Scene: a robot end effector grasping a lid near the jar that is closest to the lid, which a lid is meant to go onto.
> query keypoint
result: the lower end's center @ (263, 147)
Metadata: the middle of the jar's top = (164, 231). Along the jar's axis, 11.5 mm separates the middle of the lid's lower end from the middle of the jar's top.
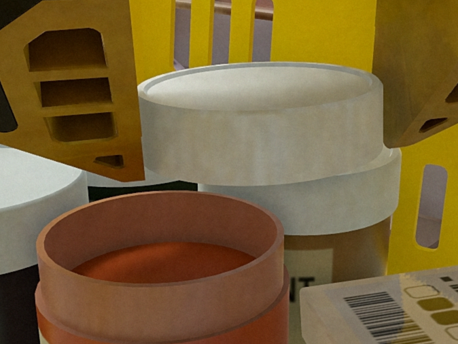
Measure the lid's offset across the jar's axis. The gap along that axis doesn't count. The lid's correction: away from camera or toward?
Toward the camera.
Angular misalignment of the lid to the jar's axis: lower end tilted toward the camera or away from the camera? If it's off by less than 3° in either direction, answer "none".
none
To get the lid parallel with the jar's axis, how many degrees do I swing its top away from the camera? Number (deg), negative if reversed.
-1
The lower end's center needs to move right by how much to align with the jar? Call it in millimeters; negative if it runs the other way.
-21.2
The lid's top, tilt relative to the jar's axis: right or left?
left
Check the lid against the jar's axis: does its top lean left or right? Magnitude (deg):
3° left
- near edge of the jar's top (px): (156, 287)
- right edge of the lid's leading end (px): (380, 140)
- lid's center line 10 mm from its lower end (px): (260, 104)
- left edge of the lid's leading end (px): (140, 155)
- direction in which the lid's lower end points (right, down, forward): [0.01, 0.94, 0.35]
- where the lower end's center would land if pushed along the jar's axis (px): (263, 195)
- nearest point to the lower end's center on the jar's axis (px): (161, 178)
